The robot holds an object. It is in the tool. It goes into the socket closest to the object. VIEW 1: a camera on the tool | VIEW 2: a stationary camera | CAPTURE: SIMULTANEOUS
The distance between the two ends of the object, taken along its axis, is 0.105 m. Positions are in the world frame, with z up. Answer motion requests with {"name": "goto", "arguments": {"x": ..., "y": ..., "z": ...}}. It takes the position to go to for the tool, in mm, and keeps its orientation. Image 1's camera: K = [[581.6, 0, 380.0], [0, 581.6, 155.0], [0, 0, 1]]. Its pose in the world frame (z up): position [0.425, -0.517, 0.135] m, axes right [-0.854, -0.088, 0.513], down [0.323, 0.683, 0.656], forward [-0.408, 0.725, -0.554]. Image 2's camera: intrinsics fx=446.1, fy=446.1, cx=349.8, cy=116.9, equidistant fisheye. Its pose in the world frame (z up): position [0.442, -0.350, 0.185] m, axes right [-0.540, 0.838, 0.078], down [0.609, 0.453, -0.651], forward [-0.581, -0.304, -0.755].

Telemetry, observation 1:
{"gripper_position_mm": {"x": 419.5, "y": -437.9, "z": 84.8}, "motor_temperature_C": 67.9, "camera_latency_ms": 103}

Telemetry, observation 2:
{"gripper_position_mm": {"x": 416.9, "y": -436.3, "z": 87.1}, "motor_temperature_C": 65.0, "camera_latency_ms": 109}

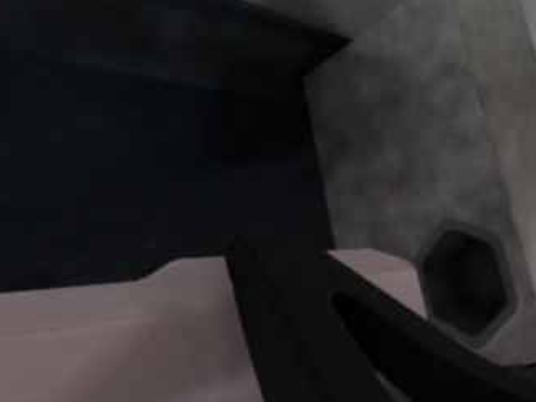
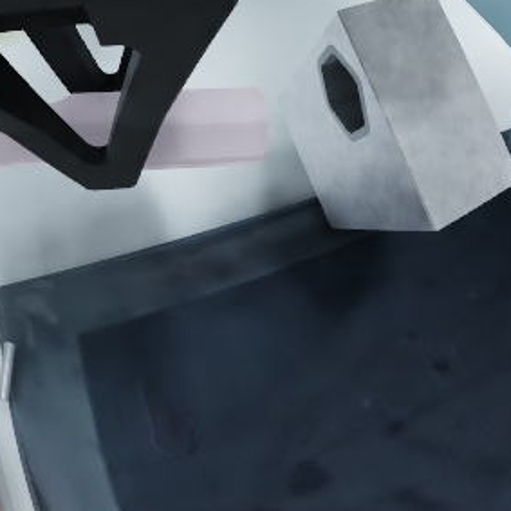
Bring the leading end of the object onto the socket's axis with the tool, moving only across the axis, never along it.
{"name": "goto", "arguments": {"x": 416.6, "y": -436.9, "z": 86.9}}

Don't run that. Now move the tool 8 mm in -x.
{"name": "goto", "arguments": {"x": 408.9, "y": -436.3, "z": 87.1}}
